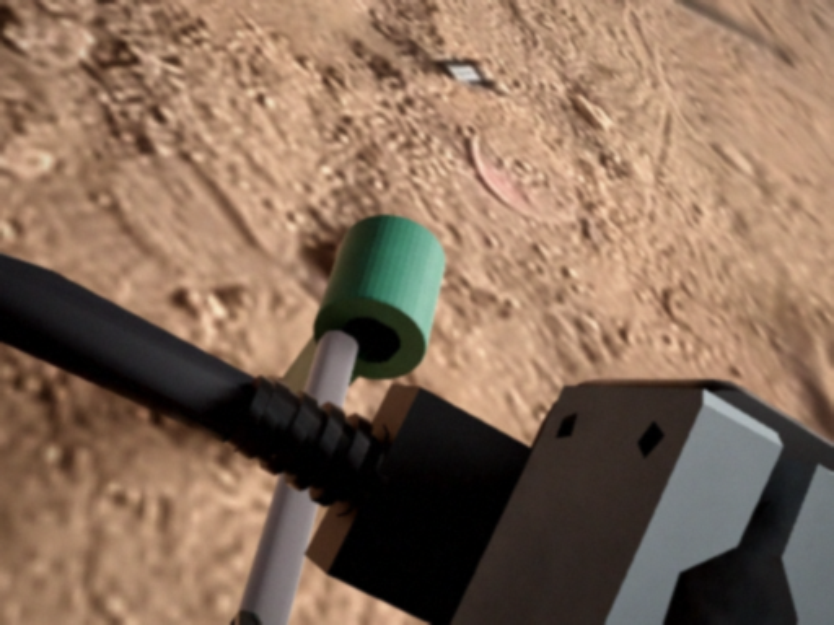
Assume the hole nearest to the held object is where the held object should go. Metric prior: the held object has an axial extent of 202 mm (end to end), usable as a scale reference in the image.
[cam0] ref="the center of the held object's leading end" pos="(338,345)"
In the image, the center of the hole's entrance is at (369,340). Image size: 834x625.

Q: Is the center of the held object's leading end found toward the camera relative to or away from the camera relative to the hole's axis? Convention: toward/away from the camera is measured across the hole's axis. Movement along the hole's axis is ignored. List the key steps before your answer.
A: Leading end at (338,345), hole at (369,340)
Gap along the axis ≈ 1.4 mm
Pushed straight in, it lands at (339,341)
Its miss has a component of 9.1 px away from the camera
Scale that way ≈ 2.71 px/mm
Offset = 9.1 / 2.71 = 3.4 mm
=> away
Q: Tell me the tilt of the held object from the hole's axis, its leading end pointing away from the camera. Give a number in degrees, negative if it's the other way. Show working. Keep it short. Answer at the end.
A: If it were straight, the held object would be seen about 47° from end-on
It's seen about 43° from end-on
Its back end leans 47 - 43 = 4° toward the camera, so its leading end points away from the camera
=> 4
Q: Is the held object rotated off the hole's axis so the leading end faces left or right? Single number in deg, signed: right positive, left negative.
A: -1
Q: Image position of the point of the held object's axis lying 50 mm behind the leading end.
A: (295,499)
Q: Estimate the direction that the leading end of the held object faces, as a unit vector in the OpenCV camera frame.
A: [0.12, -0.64, 0.76]
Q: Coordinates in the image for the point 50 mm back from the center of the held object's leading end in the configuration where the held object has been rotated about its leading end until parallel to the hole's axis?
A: (287,506)
